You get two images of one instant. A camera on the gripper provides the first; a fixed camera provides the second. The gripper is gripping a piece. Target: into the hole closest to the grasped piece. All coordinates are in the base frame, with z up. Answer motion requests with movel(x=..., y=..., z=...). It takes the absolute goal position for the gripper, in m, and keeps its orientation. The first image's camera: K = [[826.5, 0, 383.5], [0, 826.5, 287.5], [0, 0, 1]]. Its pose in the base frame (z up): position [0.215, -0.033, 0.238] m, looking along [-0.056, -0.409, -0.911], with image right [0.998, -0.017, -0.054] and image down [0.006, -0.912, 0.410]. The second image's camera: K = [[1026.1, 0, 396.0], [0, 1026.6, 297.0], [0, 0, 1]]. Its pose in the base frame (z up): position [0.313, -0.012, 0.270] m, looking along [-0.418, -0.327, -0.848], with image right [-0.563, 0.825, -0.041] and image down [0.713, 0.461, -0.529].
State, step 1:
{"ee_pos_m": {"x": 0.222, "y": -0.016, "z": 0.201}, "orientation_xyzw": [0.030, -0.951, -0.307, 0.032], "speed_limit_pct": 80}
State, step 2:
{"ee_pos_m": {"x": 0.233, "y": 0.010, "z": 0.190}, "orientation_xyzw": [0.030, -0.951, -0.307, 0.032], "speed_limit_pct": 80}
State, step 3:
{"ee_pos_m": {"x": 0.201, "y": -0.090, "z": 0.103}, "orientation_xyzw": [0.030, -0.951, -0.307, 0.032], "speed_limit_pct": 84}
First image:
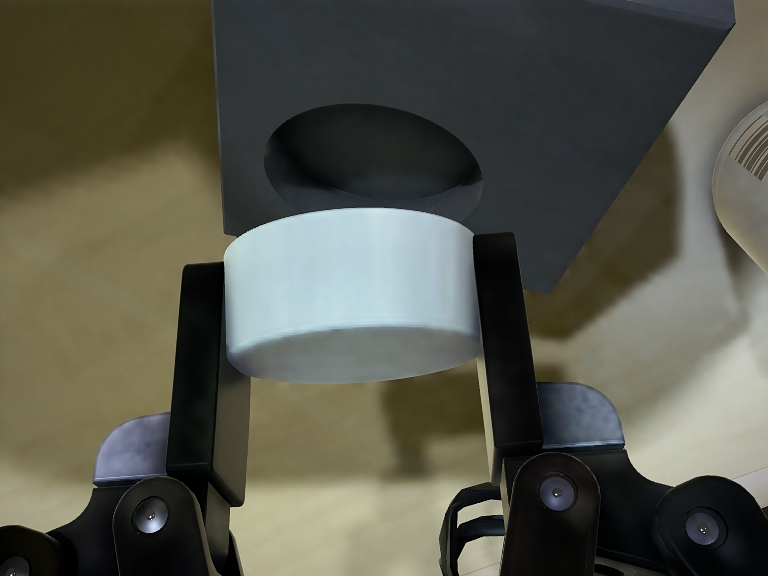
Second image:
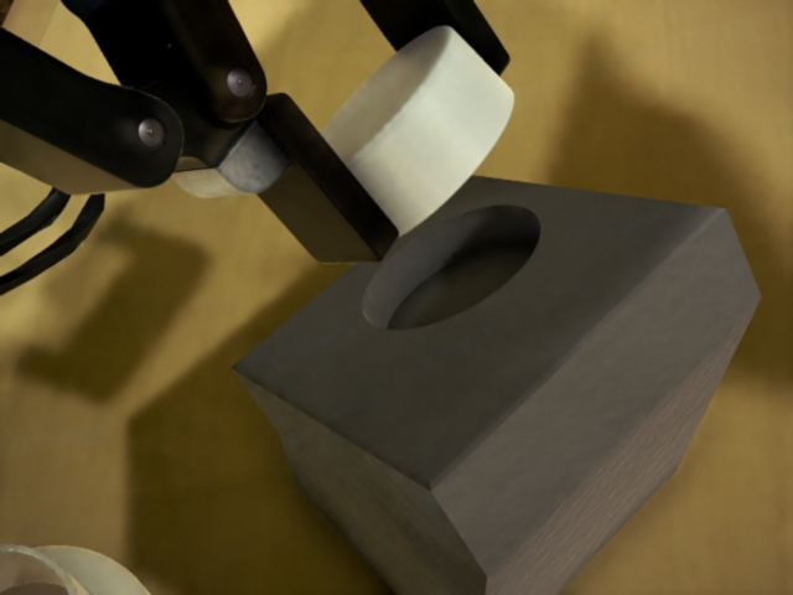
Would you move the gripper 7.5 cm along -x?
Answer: movel(x=0.126, y=-0.090, z=0.103)
